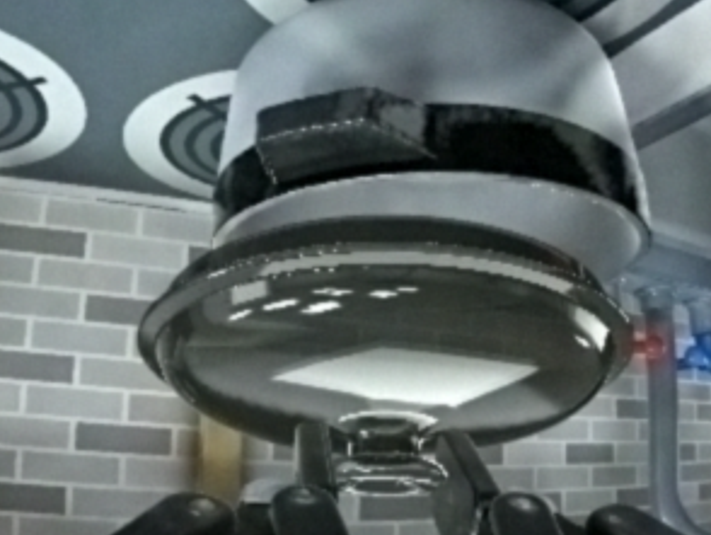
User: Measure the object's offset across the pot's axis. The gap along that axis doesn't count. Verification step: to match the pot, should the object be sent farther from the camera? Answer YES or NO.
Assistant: YES
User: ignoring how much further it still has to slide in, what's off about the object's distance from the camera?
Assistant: it's too close
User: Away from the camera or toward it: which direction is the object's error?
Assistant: Toward the camera.
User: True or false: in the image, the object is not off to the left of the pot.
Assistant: False
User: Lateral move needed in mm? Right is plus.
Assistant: 12 mm
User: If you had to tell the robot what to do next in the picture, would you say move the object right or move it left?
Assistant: I'd say move it right.
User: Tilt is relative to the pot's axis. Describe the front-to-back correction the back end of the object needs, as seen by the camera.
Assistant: Leaning away from the camera
